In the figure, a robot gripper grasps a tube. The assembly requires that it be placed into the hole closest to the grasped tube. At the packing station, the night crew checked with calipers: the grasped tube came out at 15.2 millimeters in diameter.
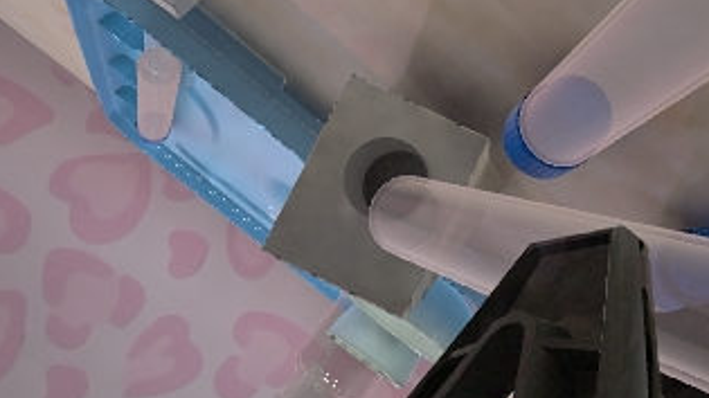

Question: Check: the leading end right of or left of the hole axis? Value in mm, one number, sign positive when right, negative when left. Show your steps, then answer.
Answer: Leading end at (406, 215), hole at (385, 179)
Gap along the axis ≈ 6.9 mm
Pushed straight in, it lands at (410, 216)
Its miss has a component of 24.9 px right
Scale that way ≈ 5.04 px/mm
Offset = 24.9 / 5.04 = 4.9 mm
=> 4.9

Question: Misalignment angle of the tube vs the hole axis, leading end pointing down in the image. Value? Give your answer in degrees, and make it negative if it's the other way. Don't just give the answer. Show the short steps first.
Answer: Leading end at (406, 215)
50 mm back along its center line: (543, 259)
If it were straight, that would be at (369, 204)
The difference has a component of 54.6 px down in the image
At about 7.66 px/mm, that's 54.6 / 7.66 = 7.1 mm
Its rear end leans asin(7.1 / 50) = 8° that way, so its leading end points up in the image
=> -8

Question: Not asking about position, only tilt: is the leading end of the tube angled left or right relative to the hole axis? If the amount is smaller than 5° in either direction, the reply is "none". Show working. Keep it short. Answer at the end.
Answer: Leading end at (406, 215)
50 mm back along its center line: (543, 259)
If it were straight, that would be at (369, 204)
The difference has a component of 173.1 px right
At about 7.62 px/mm, that's 173.1 / 7.62 = 22.7 mm
Its rear end leans asin(22.7 / 50) = 27° that way, so its leading end points left
=> Left

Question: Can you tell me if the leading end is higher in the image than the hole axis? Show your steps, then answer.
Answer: Leading end at (406, 215), hole at (385, 179)
Gap along the axis ≈ 6.9 mm
Pushed straight in, it lands at (410, 216)
Its miss has a component of 37.5 px down in the image
Scale that way ≈ 5.03 px/mm
Offset = 37.5 / 5.03 = 7.5 mm
=> No

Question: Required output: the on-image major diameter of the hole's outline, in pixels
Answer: 86 px

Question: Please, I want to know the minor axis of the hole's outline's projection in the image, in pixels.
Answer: 84 px

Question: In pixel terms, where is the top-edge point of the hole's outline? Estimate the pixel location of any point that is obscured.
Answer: (386, 137)

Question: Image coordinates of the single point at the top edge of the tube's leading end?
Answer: (409, 175)

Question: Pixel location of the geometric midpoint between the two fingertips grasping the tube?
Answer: (633, 279)

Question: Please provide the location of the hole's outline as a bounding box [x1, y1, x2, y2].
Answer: [343, 137, 428, 221]

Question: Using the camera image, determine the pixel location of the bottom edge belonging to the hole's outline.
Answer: (385, 221)

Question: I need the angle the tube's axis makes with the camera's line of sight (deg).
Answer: 23°

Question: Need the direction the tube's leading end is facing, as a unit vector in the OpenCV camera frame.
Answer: [-0.47, -0.03, 0.88]

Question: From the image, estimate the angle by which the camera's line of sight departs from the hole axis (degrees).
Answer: 8°

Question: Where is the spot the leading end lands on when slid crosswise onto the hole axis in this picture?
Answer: (381, 176)

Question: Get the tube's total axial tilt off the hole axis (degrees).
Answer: 28°
